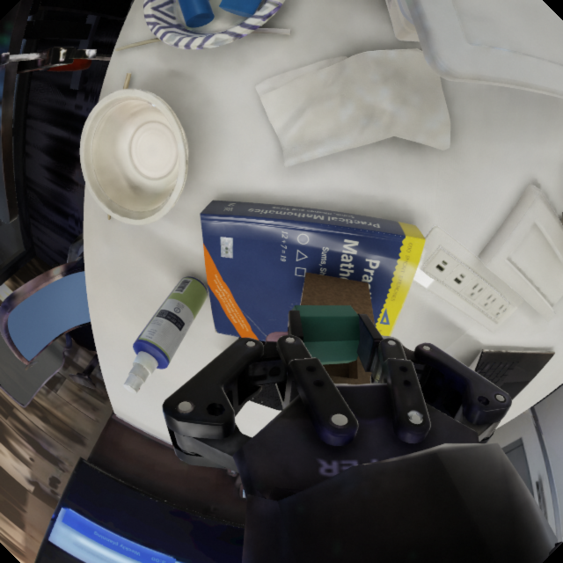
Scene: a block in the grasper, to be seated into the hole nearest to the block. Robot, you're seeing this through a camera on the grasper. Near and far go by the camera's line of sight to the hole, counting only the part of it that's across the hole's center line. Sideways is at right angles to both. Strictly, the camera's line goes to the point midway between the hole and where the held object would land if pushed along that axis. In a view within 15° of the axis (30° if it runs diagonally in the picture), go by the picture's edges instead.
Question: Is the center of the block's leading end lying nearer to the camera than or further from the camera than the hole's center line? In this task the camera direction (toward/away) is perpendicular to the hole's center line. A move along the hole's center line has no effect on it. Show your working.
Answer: Leading end at [318, 357], hole at [331, 354]
Gap along the axis ≈ 11.6 mm
Pushed straight in, it lands at [315, 367]
Its miss has a component of 16.9 px nearer to the camera
Scale that way ≈ 1.03 px/mm
Offset = 16.9 / 1.03 = 16.4 mm
Final answer: nearer
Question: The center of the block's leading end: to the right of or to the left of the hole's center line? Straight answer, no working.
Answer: left
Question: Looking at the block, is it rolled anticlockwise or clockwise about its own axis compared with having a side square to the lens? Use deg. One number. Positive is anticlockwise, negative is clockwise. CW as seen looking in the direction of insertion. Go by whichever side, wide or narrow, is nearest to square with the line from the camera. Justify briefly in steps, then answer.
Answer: Across its leading end, its midline runs from [290, 358] to [344, 356]
Square to the camera, that would run from [290, 352] to [346, 362]
So it's rolled about 21° anticlockwise
Final answer: 21
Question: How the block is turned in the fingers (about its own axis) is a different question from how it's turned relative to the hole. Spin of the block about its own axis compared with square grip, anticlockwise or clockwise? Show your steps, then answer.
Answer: Across its leading end, its midline runs from [290, 358] to [344, 356]
Square in the fingers, that would run from [290, 356] to [345, 359]
So it's rolled about 8° anticlockwise
Final answer: anticlockwise
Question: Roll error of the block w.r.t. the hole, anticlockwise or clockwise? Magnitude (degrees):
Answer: anticlockwise, 15°
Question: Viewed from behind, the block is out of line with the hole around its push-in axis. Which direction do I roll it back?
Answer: Clockwise
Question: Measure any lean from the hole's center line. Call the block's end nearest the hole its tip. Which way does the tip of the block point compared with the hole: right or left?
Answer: Right
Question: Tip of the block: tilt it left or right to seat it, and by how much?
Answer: Left by 6°
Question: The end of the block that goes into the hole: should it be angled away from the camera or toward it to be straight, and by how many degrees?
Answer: Away from the camera, 15°
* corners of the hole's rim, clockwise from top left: [307, 332], [356, 339], [357, 379], [301, 371]
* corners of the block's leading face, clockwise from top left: [288, 351], [340, 349], [348, 364], [292, 367]
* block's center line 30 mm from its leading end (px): [325, 321]
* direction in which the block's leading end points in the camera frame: [-0.08, 0.93, 0.35]
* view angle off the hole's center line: 40°
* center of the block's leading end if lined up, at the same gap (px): [334, 345]
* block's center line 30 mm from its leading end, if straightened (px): [327, 329]
